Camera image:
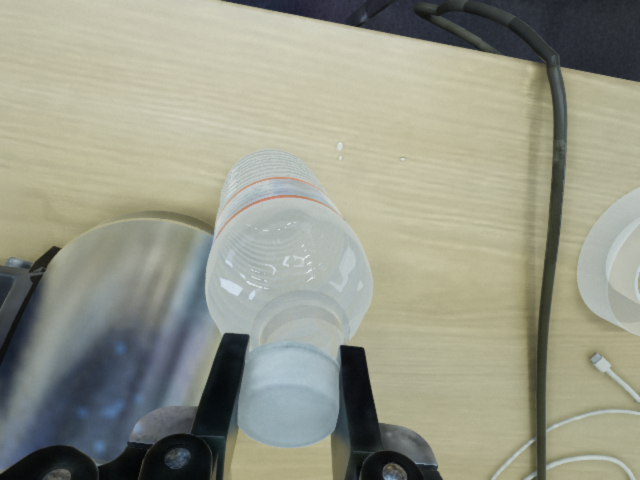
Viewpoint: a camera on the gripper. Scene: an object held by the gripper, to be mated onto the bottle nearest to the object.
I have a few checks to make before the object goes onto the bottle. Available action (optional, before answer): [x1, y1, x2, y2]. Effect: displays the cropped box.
[190, 260, 410, 480]
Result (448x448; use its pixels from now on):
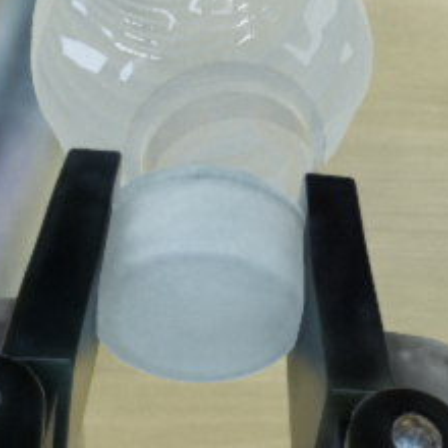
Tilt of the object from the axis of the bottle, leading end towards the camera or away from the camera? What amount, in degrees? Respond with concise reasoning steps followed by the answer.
Leading end at (203, 242)
10 mm back along its center line: (198, 307)
If it were straight, that would be at (210, 294)
The difference has a component of 11.9 px away from the camera
At about 6.52 px/mm, that's 11.9 / 6.52 = 1.8 mm
Its rear end leans asin(1.8 / 10) = 10° that way, so its leading end points towards the camera
Answer: 10° towards
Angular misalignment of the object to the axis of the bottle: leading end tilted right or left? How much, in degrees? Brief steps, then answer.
Leading end at (203, 242)
10 mm back along its center line: (198, 307)
If it were straight, that would be at (210, 294)
The difference has a component of 14.6 px left
At about 8.24 px/mm, that's 14.6 / 8.24 = 1.8 mm
Its rear end leans asin(1.8 / 10) = 10° that way, so its leading end points right
Answer: 10° right
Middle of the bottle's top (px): (235, 198)
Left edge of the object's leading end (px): (95, 249)
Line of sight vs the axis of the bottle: 36°
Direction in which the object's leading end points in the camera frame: [0.00, -0.53, 0.85]
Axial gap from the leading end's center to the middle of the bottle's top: 6.4 mm
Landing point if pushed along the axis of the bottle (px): (198, 213)
